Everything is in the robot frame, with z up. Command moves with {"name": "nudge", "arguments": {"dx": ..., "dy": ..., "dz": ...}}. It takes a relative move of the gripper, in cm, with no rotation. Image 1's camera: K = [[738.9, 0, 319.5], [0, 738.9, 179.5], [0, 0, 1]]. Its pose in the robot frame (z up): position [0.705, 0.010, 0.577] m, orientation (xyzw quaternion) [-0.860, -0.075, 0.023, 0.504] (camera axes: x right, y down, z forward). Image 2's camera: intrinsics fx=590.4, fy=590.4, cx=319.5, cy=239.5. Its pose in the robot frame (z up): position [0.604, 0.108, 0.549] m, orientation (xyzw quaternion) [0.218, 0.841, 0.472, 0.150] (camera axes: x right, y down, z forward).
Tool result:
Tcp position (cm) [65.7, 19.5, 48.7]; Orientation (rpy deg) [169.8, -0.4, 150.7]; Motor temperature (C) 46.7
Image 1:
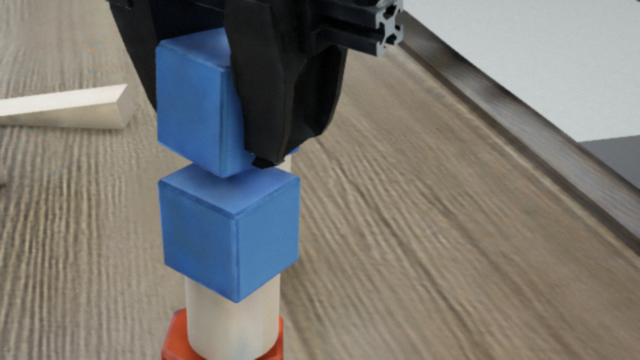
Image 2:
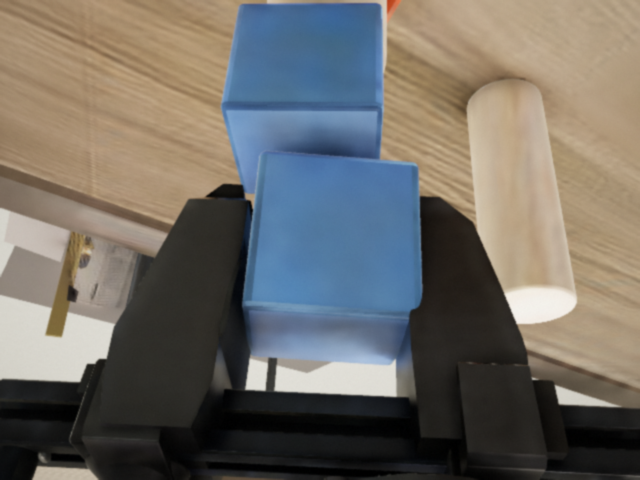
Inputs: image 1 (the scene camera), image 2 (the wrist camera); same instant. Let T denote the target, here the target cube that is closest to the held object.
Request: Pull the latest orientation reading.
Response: [169.8, -0.4, 150.7]

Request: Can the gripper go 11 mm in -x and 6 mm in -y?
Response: {"name": "nudge", "arguments": {"dx": -1.1, "dy": -0.6, "dz": 0.0}}
